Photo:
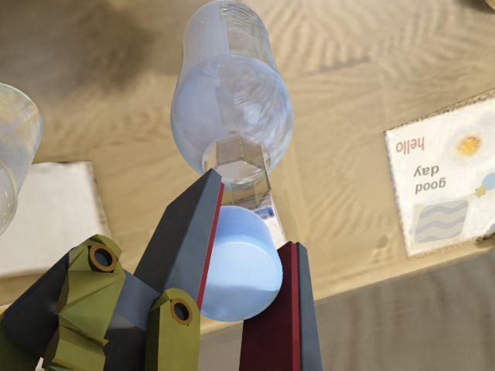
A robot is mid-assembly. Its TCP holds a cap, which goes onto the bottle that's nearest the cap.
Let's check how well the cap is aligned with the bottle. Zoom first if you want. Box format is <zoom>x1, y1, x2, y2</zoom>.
<zoom>100, 120, 310, 330</zoom>
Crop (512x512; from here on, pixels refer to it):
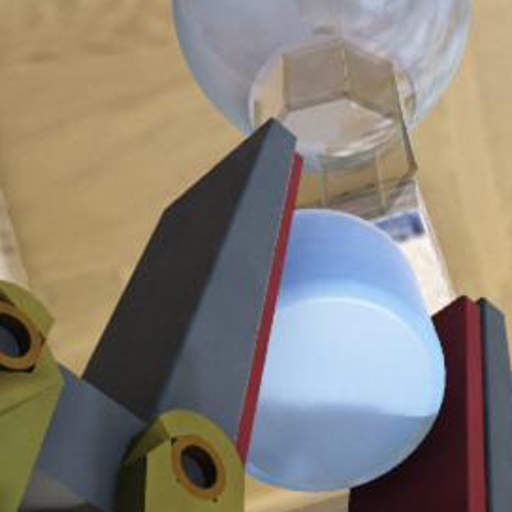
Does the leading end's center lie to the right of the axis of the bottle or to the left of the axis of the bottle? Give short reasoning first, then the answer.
Leading end at (307, 309), bottle at (335, 162)
Gap along the axis ≈ 30.1 mm
Pushed straight on, it lands at (302, 192)
Its miss has a component of 34.8 px left
Scale that way ≈ 6.18 px/mm
Offset = 34.8 / 6.18 = 5.6 mm
Final answer: Left
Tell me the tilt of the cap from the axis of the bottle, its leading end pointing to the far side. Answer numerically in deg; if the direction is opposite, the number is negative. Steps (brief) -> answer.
If it were straight, the cap would be seen about 39° from end-on
It's seen about 29° from end-on
Its back end leans 39 - 29 = 10° to the near side, so its leading end points to the far side
Final answer: 10
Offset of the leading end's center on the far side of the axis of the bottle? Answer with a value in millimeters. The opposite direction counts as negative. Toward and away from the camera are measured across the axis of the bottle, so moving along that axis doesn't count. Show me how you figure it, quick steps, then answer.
Leading end at (307, 309), bottle at (335, 162)
Gap along the axis ≈ 30.1 mm
Pushed straight on, it lands at (302, 192)
Its miss has a component of 27.3 px to the far side
Scale that way ≈ 5.19 px/mm
Offset = 27.3 / 5.19 = 5.3 mm
Final answer: 5.3
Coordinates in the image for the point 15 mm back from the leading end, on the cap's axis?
(319, 364)
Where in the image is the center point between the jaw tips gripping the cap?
(335, 277)
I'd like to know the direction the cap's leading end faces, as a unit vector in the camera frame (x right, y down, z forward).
[-0.14, -0.36, 0.92]
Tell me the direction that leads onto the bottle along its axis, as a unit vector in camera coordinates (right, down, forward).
[-0.06, -0.53, 0.85]
